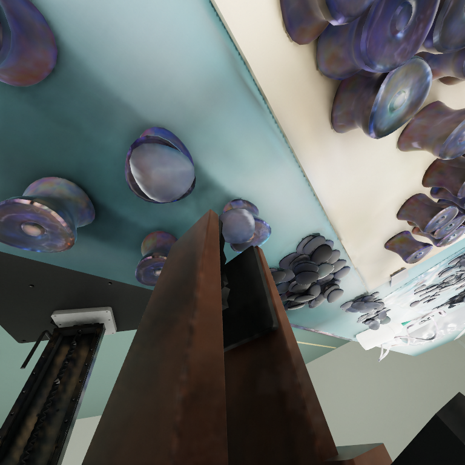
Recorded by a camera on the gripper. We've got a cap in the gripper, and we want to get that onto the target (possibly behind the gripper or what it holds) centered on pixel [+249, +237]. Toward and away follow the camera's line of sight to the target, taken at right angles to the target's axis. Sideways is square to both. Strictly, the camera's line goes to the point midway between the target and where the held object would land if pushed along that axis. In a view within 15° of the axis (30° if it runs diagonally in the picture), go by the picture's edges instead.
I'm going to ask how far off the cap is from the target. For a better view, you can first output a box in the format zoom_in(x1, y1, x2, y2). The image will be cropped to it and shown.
zoom_in(160, 130, 300, 270)
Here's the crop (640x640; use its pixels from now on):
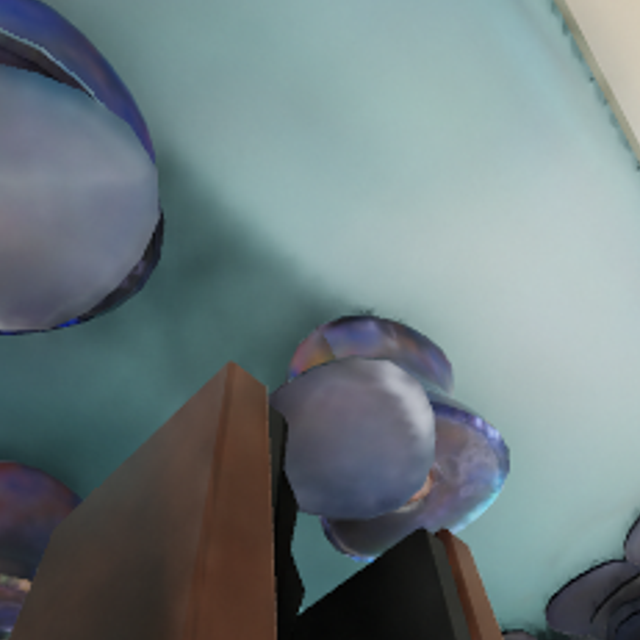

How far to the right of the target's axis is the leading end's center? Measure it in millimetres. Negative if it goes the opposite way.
-4.6

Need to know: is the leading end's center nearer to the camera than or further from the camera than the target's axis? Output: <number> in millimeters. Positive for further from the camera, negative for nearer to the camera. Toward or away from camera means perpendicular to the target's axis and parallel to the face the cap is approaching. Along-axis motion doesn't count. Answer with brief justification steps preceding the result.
Leading end at [340, 441], target at [411, 489]
Gap along the axis ≈ 2.5 mm
Pushed straight on, it lands at [334, 427]
Its miss has a component of 88.2 px nearer to the camera
Scale that way ≈ 7.01 px/mm
Offset = 88.2 / 7.01 = 12.6 mm
So: -12.6

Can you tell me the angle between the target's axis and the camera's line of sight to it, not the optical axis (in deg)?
44 degrees

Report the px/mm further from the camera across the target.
6.4

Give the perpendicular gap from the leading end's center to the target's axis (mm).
13.4 mm
